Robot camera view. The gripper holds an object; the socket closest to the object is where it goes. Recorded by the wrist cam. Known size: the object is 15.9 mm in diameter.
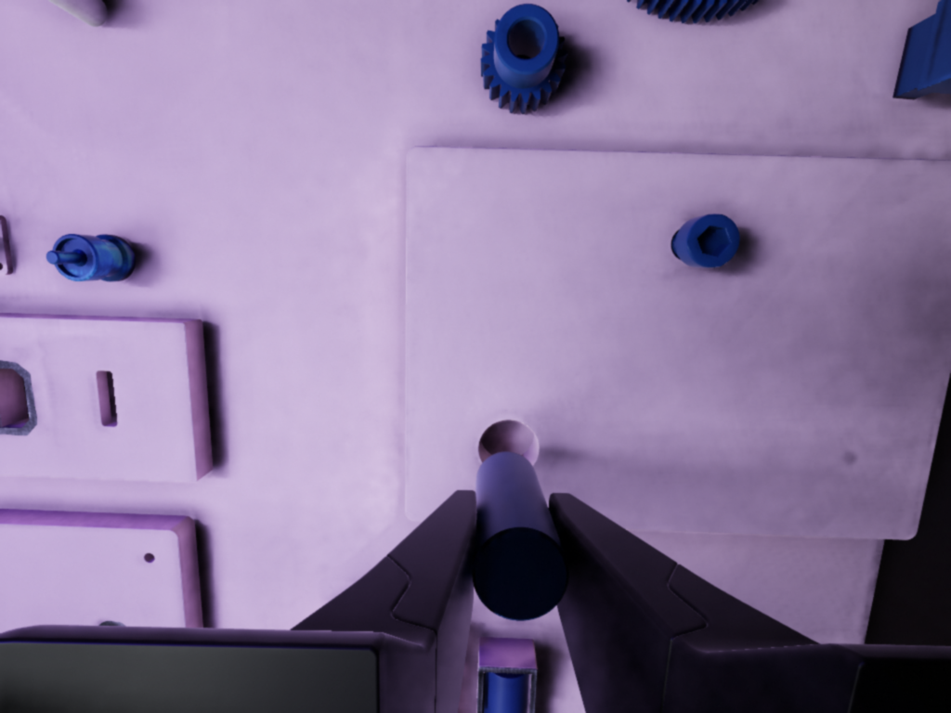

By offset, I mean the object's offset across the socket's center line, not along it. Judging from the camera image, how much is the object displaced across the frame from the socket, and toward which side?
1.6 mm toward the left
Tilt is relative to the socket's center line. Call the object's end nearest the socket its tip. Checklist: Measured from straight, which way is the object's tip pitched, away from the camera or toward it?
The tip is pitched 7° away from the camera.
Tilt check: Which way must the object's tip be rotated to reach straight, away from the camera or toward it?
The tip must be rotated 7° toward the camera.
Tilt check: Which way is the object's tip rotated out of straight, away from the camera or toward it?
The tip is rotated 7° away from the camera.
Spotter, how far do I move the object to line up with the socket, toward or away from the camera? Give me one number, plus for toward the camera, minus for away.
+3.2 mm
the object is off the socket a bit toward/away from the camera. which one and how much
away, 3.2 mm
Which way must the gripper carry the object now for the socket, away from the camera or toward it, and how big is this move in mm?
Toward the camera, 3.2 mm.
